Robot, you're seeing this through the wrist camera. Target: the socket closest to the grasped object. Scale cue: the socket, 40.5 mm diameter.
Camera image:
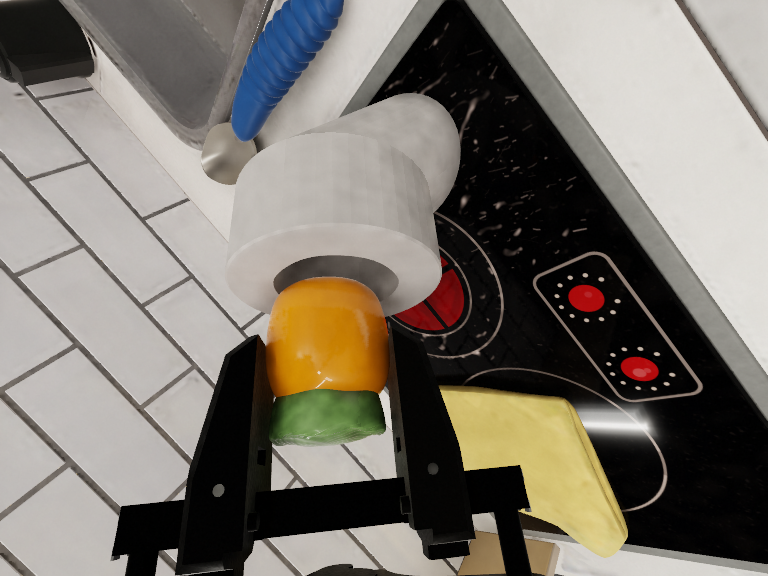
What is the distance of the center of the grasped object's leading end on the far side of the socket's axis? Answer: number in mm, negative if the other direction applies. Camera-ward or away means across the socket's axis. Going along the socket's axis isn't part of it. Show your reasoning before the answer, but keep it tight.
Leading end at (328, 293), socket at (337, 286)
Gap along the axis ≈ 0.4 mm
Pushed straight in, it lands at (328, 292)
Its miss has a component of 5.3 px to the far side
Scale that way ≈ 1.31 px/mm
Offset = 5.3 / 1.31 = 4.0 mm
So: 4.0

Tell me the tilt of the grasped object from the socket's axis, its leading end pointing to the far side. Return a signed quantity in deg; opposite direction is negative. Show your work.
If it were straight, the grasped object would be seen about 64° from end-on
It's seen about 66° from end-on
Its tail end leans 66 - 64 = 2° to the far side, so its leading end points to the near side
So: -2
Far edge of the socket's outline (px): (337, 310)
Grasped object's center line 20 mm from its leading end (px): (328, 350)
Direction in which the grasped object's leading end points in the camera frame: [-0.06, -0.91, 0.41]
